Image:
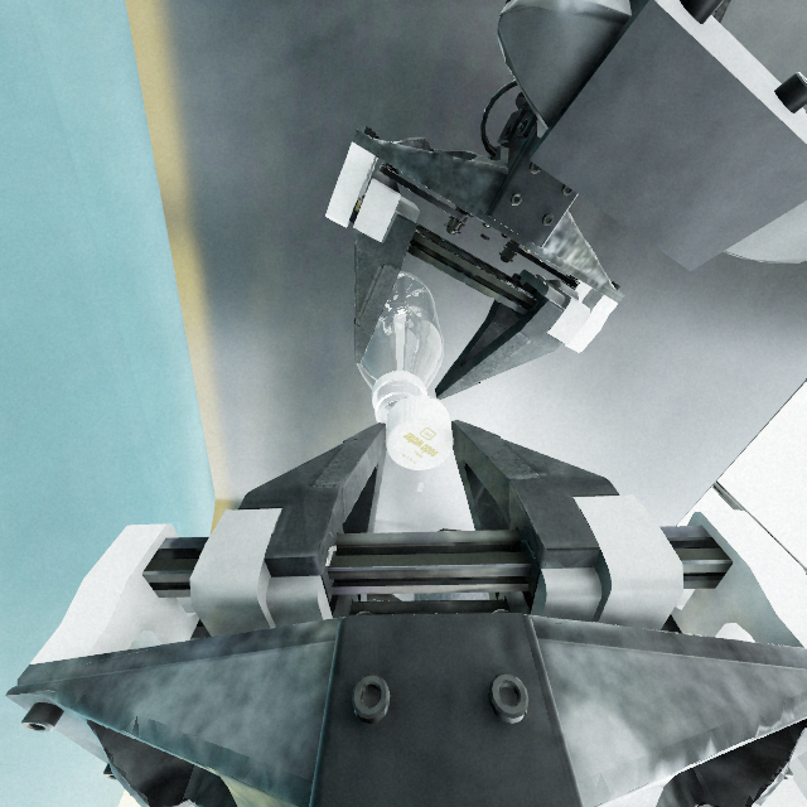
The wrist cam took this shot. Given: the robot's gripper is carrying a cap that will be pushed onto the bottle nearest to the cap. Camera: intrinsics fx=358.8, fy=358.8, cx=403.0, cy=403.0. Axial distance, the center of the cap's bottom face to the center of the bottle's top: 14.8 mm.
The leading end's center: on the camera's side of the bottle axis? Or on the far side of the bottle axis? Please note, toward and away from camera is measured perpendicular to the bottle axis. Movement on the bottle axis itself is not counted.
camera's side
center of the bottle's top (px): (399, 418)
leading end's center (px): (418, 421)
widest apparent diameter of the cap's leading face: 64 px
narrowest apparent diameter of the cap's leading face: 52 px
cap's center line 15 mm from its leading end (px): (419, 441)
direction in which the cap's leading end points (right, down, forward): [0.01, -0.53, 0.85]
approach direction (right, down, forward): [-0.01, -0.55, 0.84]
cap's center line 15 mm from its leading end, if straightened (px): (419, 441)
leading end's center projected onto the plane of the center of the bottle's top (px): (416, 404)
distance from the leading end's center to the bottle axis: 0.0123 m
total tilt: 2°
